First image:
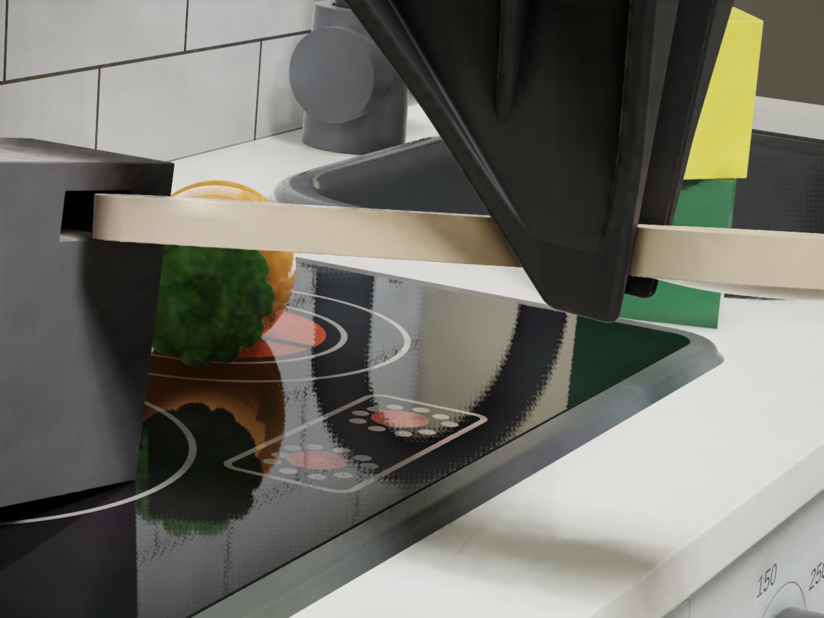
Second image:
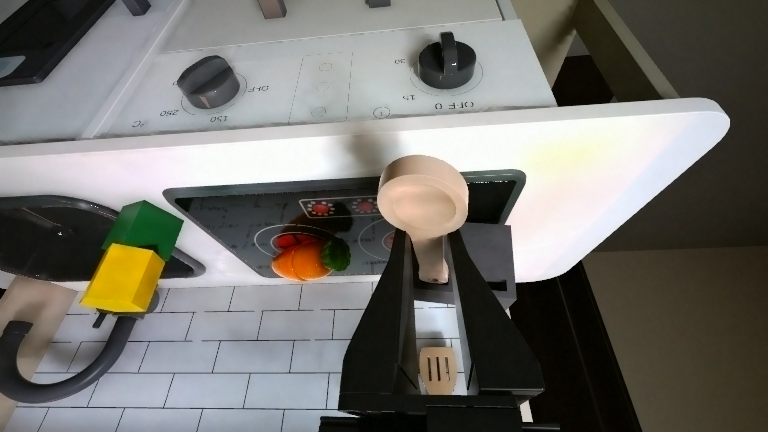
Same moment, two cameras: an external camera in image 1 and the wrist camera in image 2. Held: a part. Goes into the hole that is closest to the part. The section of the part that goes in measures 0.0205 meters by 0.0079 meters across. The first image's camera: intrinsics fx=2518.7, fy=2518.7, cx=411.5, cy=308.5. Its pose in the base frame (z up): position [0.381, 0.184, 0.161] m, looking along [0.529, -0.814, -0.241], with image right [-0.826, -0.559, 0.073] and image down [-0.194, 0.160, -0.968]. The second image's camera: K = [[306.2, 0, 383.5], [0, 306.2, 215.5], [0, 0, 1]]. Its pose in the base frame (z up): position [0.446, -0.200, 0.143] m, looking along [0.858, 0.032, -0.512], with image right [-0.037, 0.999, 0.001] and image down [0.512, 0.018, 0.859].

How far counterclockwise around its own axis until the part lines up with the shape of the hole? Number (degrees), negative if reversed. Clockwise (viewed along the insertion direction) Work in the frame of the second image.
1

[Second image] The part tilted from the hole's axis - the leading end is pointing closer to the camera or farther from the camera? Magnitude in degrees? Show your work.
If it were straight, the part would be seen about 20° from end-on
It's seen about 14° from end-on
Its back end leans 20 - 14 = 6° closer to the camera, so its leading end points farther from the camera
Final answer: 6° farther

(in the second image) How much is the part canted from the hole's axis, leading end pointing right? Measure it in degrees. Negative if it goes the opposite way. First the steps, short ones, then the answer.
Leading end at (434, 278)
50 mm back along its center line: (431, 257)
If it were straight, that would be at (438, 250)
The difference has a component of 5.2 px left
At about 1.65 px/mm, that's 5.2 / 1.65 = 3.2 mm
Its back end leans asin(3.2 / 50) = 4° that way, so its leading end points right
Final answer: 4

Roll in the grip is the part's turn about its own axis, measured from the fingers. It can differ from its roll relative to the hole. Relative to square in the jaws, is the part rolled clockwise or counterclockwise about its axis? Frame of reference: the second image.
clockwise
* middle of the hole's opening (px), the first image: (96, 215)
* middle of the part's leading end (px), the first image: (100, 215)
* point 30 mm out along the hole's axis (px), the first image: (240, 242)
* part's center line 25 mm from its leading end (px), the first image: (226, 224)
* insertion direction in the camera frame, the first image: [-0.89, -0.17, 0.42]
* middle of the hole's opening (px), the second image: (434, 278)
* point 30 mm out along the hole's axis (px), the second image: (436, 263)
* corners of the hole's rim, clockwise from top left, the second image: (420, 271), (448, 274), (448, 285), (419, 282)
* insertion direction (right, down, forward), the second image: [0.09, 0.51, 0.85]
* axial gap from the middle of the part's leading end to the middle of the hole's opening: 0.9 mm
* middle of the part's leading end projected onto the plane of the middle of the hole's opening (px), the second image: (434, 278)
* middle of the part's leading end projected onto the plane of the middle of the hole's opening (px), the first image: (95, 214)

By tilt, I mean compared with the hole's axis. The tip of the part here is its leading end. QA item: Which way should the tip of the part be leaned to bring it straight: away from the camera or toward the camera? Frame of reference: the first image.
The tip should be leaned 3° away from the camera.

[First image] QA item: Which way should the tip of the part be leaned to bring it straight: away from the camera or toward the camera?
The tip should be leaned 3° away from the camera.
